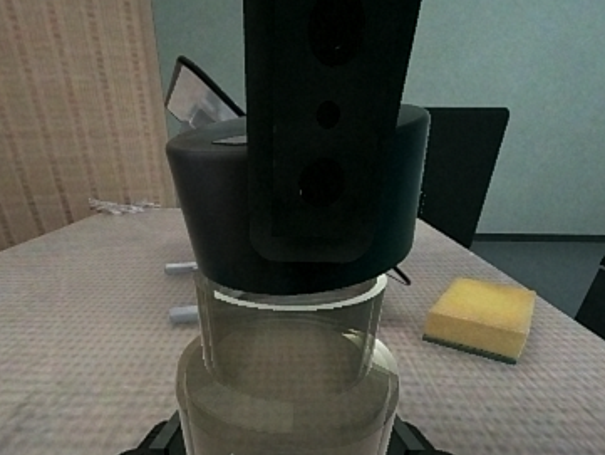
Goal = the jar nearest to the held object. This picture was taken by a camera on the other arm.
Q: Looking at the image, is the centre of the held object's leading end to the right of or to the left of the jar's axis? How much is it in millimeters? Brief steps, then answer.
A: Leading end at (301, 241), jar at (289, 271)
Gap along the axis ≈ 8.3 mm
Pushed straight on, it lands at (300, 270)
Its miss has a component of 10.2 px right
Scale that way ≈ 3.4 px/mm
Offset = 10.2 / 3.4 = 3.0 mm
Final answer: 3.0 mm right
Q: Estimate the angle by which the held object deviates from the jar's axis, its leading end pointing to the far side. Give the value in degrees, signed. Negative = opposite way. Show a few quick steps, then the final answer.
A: If it were straight, the held object would be seen about 76° from end-on
It's seen about 68° from end-on
Its upper end leans 76 - 68 = 8° to the near side, so its leading end points to the far side
Final answer: 8
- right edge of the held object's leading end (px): (409, 232)
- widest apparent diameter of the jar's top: 194 px
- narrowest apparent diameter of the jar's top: 64 px
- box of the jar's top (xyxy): [193, 246, 387, 310]
